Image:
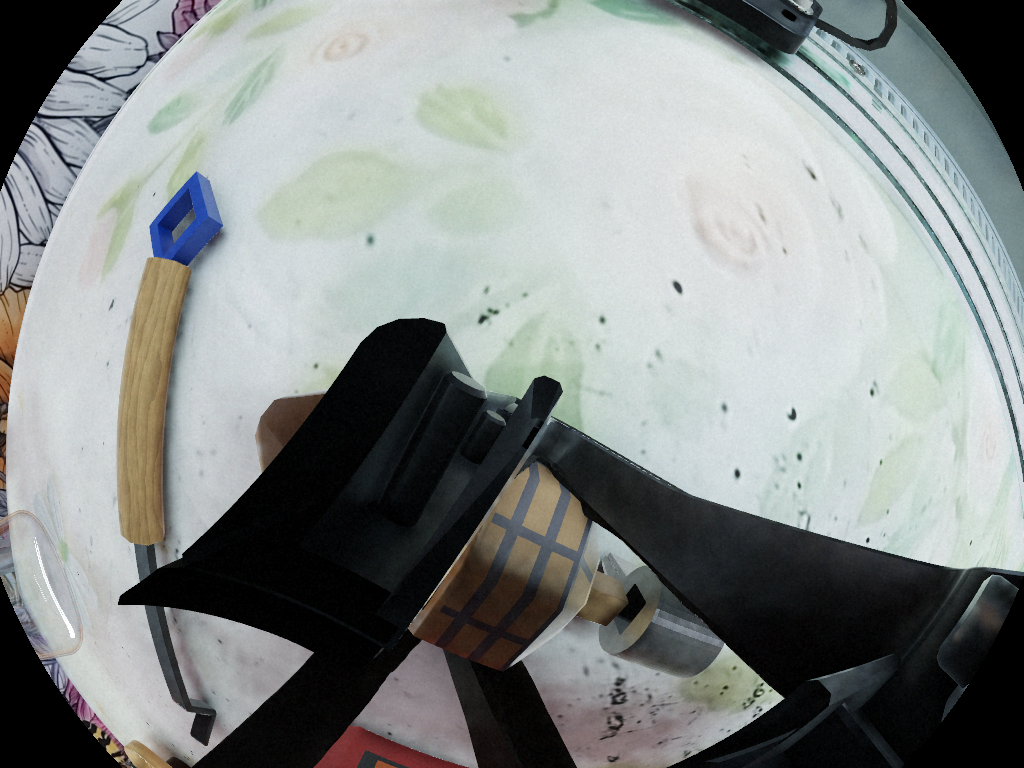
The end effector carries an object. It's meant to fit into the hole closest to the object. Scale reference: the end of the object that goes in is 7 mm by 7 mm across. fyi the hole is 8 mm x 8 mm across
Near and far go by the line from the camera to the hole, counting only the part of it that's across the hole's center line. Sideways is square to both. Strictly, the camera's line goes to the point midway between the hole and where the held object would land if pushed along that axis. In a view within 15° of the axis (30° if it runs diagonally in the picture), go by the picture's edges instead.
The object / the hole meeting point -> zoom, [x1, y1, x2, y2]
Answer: [410, 480, 660, 730]
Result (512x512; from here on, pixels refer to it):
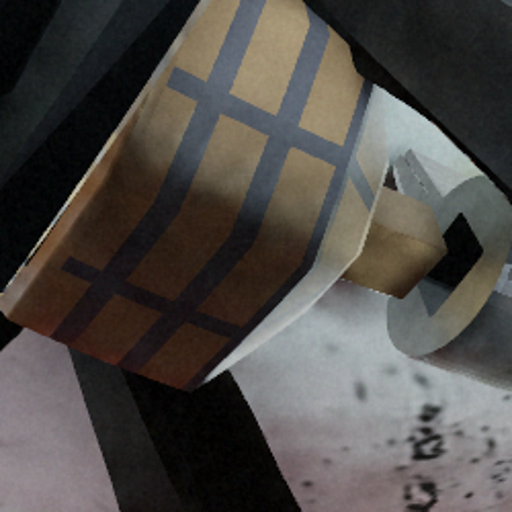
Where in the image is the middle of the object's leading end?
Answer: (418,252)
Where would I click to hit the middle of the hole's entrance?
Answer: (446,263)
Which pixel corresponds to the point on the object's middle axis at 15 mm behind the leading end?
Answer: (281,198)
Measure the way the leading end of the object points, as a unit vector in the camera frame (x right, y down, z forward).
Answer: [0.86, 0.50, 0.07]
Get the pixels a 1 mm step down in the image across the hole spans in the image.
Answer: 10.9
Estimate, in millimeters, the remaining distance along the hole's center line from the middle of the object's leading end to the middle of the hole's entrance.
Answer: 2.0 mm
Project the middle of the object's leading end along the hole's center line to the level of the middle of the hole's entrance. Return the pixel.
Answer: (435,260)
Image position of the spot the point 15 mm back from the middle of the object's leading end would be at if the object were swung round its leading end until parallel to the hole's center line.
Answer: (280,187)
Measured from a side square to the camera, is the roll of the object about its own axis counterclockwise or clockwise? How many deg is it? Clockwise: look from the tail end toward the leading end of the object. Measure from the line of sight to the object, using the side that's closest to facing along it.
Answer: 32 degrees clockwise
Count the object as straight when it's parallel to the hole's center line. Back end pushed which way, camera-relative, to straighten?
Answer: Away from the camera.
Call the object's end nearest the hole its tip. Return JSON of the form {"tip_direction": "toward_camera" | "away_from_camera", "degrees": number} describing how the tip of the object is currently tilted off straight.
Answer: {"tip_direction": "away_from_camera", "degrees": 6}
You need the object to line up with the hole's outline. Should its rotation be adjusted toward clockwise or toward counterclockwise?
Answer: It should be adjusted toward counterclockwise.
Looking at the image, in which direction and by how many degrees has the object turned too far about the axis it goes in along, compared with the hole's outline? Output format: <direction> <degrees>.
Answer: clockwise 8
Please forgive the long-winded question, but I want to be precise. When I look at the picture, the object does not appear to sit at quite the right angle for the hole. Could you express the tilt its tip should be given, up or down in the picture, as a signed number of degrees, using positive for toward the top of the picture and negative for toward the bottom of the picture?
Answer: -3°
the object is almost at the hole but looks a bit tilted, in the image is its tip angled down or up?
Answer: its tip is angled up.
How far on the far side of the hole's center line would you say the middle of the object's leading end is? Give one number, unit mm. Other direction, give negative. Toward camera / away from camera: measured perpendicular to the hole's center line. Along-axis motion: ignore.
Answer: +2.3
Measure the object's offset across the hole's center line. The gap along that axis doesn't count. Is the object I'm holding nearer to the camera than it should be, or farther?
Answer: It's farther than it should be.
